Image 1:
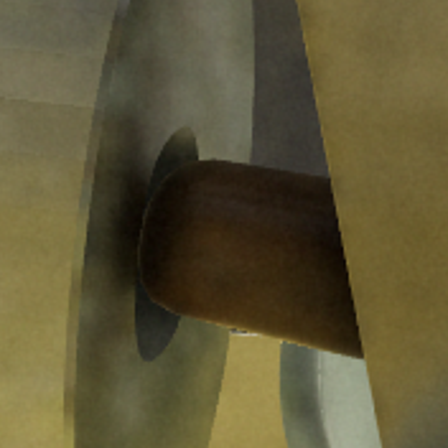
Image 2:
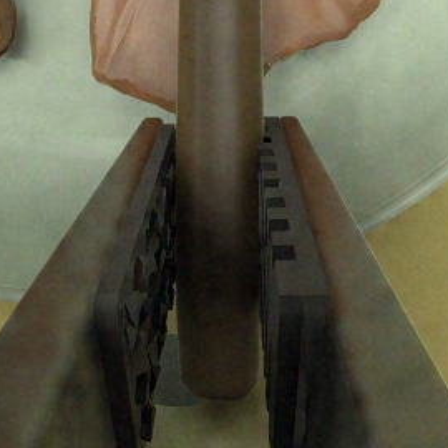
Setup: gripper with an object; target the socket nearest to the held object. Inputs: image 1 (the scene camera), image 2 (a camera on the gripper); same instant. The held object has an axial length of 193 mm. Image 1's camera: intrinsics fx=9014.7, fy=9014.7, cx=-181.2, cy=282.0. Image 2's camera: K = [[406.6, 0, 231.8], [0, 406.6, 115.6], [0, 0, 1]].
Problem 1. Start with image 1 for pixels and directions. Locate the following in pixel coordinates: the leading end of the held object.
x=147, y=228

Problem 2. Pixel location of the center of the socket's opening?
x=167, y=243

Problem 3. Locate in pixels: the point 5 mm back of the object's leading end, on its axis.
x=221, y=242

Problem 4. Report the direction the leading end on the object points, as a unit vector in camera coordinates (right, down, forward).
[-0.96, -0.19, 0.19]

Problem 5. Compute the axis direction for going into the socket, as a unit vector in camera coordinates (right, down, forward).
[-0.96, -0.11, 0.24]

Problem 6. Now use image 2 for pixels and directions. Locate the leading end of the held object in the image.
x=219, y=386

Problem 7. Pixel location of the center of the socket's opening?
x=172, y=366

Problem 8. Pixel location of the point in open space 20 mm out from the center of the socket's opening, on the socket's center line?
x=171, y=261

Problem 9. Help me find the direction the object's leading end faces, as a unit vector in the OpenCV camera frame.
[0.00, 1.00, 0.10]

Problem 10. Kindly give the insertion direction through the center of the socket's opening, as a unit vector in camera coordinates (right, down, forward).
[-0.02, 0.98, 0.19]

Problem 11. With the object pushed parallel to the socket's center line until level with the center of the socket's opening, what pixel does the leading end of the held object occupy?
x=219, y=389

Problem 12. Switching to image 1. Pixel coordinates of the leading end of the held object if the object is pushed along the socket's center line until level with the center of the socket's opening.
x=140, y=227

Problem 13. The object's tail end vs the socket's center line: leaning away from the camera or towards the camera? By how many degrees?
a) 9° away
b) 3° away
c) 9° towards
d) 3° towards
b

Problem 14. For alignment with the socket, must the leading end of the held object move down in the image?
Yes

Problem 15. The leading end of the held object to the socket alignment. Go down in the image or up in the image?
Down

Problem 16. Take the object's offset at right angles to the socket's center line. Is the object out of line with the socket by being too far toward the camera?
Yes

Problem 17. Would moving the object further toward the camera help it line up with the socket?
No

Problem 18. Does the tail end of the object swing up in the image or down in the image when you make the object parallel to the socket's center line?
Up

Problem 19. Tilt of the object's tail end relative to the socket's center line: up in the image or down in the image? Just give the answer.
Down

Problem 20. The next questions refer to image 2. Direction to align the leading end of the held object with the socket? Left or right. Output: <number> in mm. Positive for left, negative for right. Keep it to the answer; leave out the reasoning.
7.9

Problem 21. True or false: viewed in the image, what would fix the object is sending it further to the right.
False

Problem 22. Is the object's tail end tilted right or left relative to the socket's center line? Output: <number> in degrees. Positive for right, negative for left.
0
